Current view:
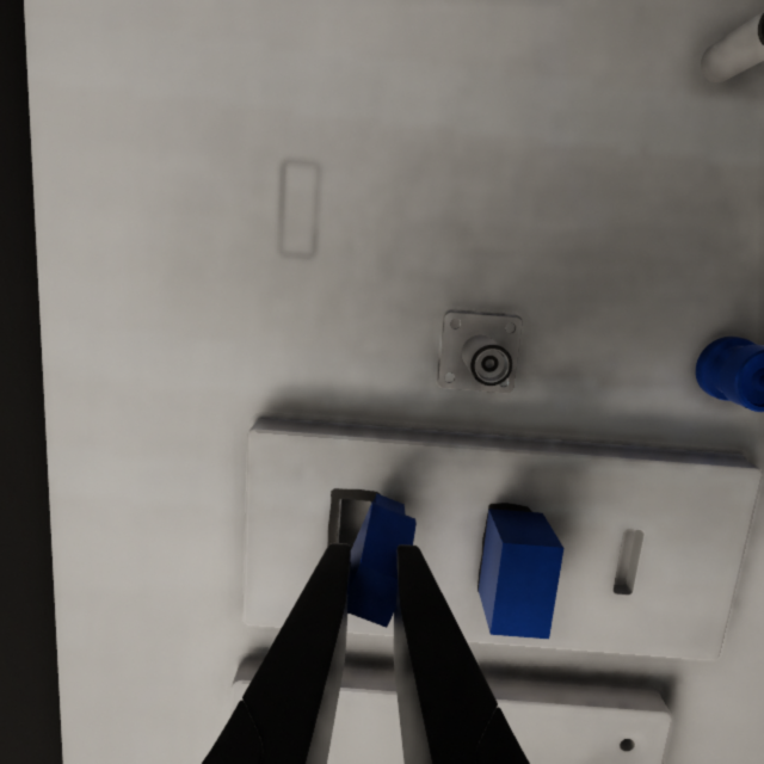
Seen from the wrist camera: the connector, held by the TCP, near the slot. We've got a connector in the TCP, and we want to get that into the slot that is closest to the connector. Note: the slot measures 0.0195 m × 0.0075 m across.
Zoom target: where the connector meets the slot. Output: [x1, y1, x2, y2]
[230, 400, 480, 650]
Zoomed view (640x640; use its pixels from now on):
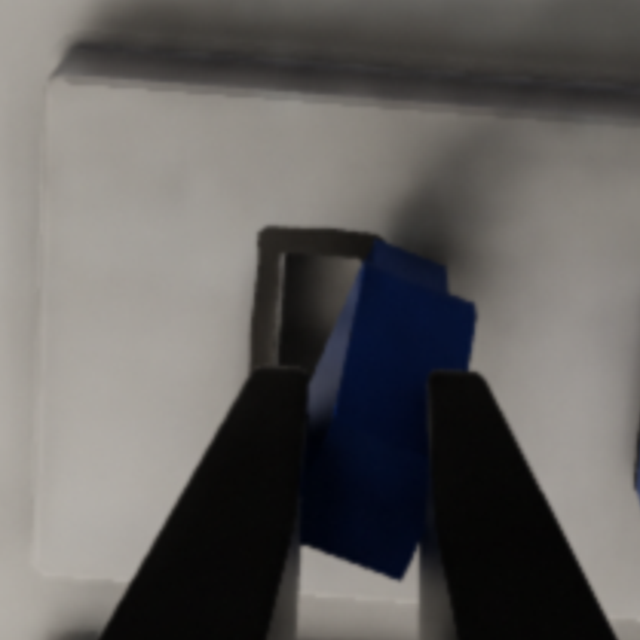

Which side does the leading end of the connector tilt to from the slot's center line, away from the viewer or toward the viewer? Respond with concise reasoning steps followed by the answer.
Leading end at (371,343)
20 mm back along its center line: (368,460)
If it were straight, that would be at (365,471)
The difference has a component of 11.1 px toward the viewer
At about 12.05 px/mm, that's 11.1 / 12.05 = 0.9 mm
Its tail end leans asin(0.9 / 20) = 3° that way, so its leading end points away from the viewer
Final answer: Away

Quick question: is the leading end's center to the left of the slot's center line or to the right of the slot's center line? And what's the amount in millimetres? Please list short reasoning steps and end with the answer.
Leading end at (371,343), slot at (313,354)
Gap along the axis ≈ 3.2 mm
Pushed straight in, it lands at (371,326)
Its miss has a component of 55.6 px to the right
Scale that way ≈ 11.08 px/mm
Offset = 55.6 / 11.08 = 5.0 mm
Final answer: Right, 5.0 mm

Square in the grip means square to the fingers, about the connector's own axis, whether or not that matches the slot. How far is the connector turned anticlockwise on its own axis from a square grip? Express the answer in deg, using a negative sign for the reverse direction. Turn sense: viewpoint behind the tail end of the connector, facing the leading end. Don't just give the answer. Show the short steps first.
Across its leading end, its midline runs from (335,329) to (406,356)
Square in the fingers, that would run from (332,341) to (409,344)
So it's rolled about 20° clockwise
Final answer: -20

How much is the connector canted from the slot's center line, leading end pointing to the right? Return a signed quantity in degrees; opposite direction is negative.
0

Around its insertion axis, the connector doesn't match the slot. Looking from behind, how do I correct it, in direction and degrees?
Counter-clockwise by 18°

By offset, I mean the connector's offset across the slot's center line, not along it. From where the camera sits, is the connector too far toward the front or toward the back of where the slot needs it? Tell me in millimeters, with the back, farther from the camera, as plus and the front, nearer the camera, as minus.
-3.2 mm

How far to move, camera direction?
3.2 mm away from the camera.

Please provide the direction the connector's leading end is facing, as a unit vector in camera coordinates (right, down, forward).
[0.00, -0.17, 0.99]

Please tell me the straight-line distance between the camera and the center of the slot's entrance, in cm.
13.7 cm

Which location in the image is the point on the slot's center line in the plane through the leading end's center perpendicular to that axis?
(311,371)
